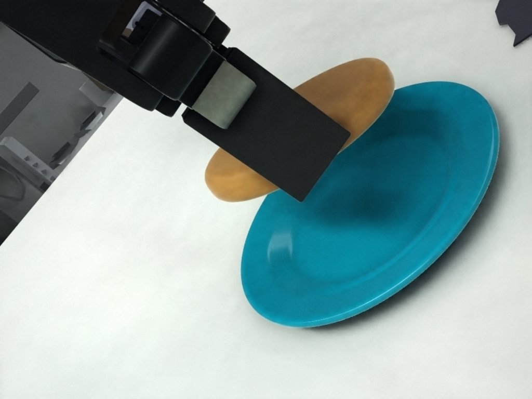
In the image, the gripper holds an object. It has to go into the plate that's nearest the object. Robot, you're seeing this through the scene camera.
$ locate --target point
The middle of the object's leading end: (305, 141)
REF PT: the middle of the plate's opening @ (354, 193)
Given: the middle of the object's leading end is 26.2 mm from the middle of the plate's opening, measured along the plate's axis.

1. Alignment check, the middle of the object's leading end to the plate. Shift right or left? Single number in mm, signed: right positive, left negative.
0.0
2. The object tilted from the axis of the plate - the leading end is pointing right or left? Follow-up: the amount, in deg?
Left, 10°
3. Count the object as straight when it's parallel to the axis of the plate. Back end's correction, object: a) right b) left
b
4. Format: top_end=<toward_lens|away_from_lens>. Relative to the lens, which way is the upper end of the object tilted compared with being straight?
top_end=away_from_lens
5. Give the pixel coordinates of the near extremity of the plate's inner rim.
(414, 257)
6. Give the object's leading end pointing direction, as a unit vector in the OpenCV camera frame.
[0.55, 0.78, 0.30]
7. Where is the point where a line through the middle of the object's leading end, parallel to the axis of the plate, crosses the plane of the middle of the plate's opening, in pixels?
(354, 193)
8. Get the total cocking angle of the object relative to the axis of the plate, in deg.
13°
